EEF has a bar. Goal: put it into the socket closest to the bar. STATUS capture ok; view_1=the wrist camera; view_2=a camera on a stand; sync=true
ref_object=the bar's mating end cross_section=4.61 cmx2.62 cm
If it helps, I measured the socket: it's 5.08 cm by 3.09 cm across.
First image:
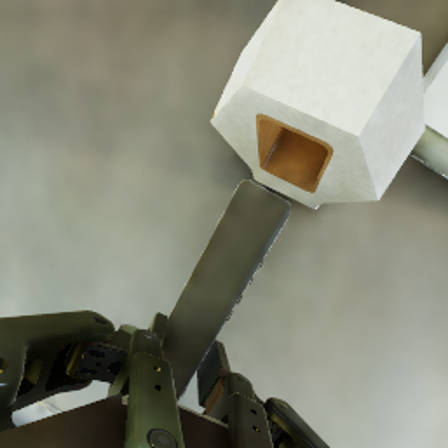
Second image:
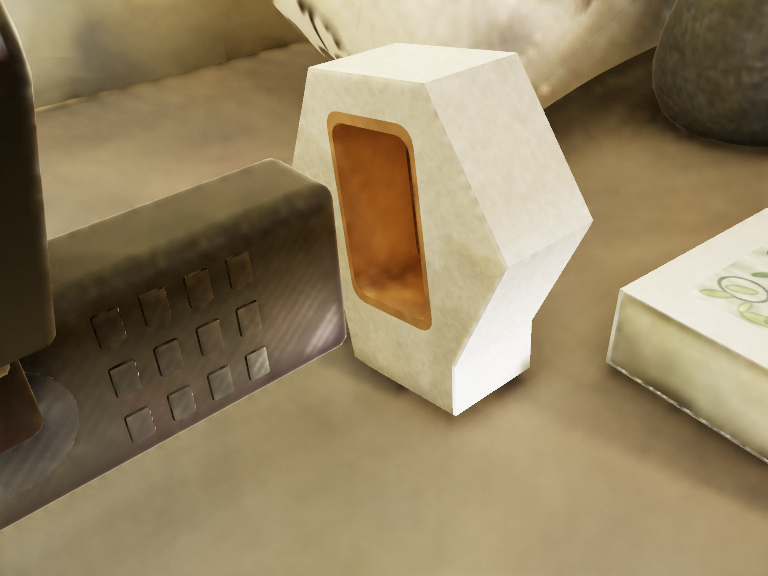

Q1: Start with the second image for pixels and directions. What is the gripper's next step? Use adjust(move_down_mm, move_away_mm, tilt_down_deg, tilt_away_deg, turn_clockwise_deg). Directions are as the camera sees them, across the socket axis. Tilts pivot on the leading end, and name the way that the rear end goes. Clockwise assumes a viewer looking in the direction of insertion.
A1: adjust(0.1, -1.2, -1, -2, -8)

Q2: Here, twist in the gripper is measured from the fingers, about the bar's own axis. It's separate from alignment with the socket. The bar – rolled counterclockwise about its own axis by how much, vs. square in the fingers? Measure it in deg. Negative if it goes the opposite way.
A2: 12
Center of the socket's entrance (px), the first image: [289, 160]
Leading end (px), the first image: [265, 200]
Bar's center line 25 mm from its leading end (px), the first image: [238, 246]
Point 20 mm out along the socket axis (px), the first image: [267, 200]
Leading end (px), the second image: [315, 250]
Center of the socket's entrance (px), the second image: [379, 222]
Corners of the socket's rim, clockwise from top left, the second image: [329, 120], [407, 137], [427, 324], [356, 290]
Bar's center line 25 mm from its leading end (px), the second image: [228, 289]
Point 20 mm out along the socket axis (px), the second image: [317, 249]
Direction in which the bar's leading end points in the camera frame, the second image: [0.77, -0.40, 0.50]
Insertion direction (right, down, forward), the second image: [0.76, -0.38, 0.53]
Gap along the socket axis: 20.1 mm
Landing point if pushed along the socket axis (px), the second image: [376, 223]
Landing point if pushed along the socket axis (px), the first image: [287, 159]
